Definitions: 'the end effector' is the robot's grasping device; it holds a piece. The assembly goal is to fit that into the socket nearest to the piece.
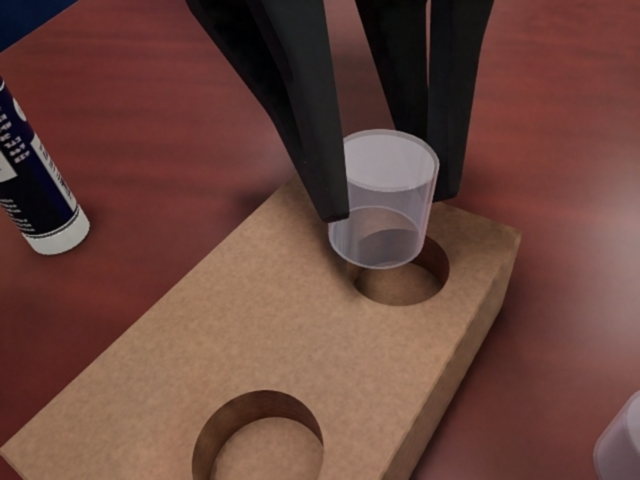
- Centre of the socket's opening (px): [397, 264]
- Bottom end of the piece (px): [375, 235]
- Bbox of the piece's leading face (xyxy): [328, 205, 423, 269]
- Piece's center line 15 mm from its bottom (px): [380, 190]
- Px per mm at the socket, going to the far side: 2.7
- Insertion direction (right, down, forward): [0.10, 0.69, 0.72]
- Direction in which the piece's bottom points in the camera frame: [0.00, 0.73, 0.69]
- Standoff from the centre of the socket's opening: 12.0 mm
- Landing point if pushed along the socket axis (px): [376, 264]
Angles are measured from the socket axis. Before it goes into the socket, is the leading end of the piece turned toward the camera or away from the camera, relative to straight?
toward
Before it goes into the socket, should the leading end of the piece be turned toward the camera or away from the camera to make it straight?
away
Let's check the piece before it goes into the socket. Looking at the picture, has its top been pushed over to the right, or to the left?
Right
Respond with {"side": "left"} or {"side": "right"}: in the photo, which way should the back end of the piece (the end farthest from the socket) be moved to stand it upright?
{"side": "left"}
